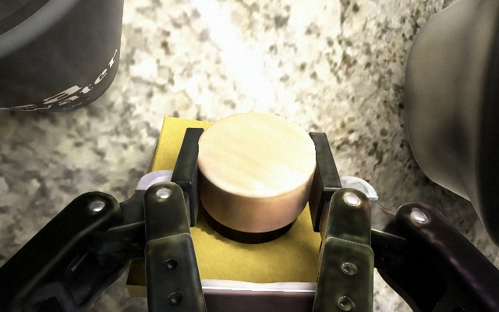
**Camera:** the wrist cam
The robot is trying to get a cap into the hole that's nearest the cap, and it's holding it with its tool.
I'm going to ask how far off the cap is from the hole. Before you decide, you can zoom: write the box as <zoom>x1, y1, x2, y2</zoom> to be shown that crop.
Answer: <zoom>120, 102, 330, 312</zoom>
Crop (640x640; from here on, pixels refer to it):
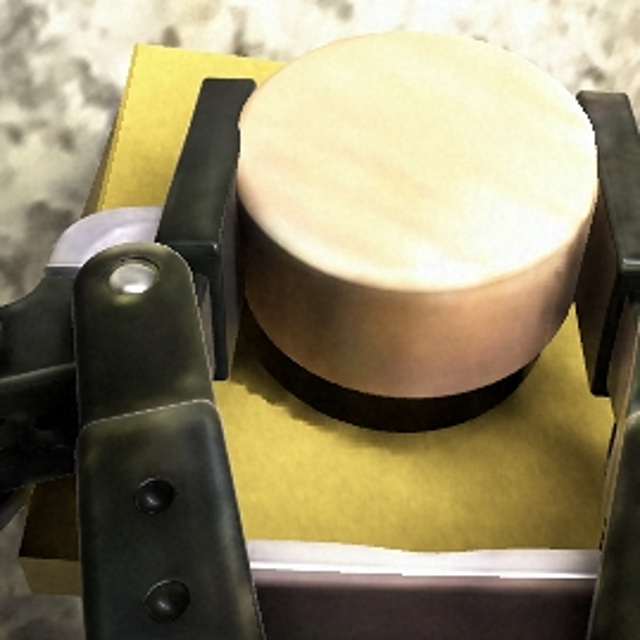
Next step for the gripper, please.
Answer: Swing the cap's tail end 10.5° right and 6.7° toward the camera, pivoting on its leading end. Shift the cap 1 mm left and 3 mm away from the camera. Then push it straight in.
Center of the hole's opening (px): [393, 277]
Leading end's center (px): [408, 258]
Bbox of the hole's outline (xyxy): [229, 147, 549, 432]
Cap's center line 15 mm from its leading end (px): [413, 183]
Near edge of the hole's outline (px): [342, 421]
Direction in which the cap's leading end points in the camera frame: [-0.03, 0.72, 0.69]
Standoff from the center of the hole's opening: 10 mm
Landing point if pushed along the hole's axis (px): [395, 294]
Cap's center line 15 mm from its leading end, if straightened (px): [430, 198]
